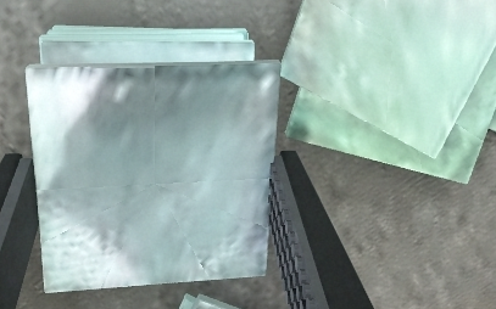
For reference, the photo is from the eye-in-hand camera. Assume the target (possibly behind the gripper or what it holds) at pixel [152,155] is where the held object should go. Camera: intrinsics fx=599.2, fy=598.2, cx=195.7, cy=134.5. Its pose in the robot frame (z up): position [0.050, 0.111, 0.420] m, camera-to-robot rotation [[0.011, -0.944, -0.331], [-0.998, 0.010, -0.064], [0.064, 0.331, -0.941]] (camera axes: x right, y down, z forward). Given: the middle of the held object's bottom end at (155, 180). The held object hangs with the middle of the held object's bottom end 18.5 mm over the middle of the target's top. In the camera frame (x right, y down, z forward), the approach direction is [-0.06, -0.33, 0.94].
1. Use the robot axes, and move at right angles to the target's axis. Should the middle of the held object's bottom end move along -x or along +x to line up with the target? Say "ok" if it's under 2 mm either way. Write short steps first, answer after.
Move right ≈ -0.8 mm, along [-0.02, -1.00, 0.00]
Move to the far side ≈ -0.1 mm, along [-1.00, 0.02, 0.00]
x: -0.8 × -0.02 + -0.1 × -1.0 = 0.1 mm
=> ok
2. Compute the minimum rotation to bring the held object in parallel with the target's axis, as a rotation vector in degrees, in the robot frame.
[1, 3, 0]
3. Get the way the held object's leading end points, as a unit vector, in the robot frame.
[0.05, -0.02, -1.00]
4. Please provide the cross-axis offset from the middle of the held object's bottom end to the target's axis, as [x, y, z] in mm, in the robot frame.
[0.1, 0.8, 0.0]
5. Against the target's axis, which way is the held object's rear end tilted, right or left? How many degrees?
Left, 1°
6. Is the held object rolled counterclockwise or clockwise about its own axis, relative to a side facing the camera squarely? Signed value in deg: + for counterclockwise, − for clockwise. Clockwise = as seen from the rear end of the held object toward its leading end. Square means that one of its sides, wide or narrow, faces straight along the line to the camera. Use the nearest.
3
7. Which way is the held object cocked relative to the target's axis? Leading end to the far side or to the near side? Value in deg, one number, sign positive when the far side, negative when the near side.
-3
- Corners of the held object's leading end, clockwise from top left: (25, 59), (279, 60), (263, 280), (46, 282)
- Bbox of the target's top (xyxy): [39, 40, 259, 259]
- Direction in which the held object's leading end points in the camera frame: [-0.04, -0.38, 0.92]
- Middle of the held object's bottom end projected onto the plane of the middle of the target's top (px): (155, 155)
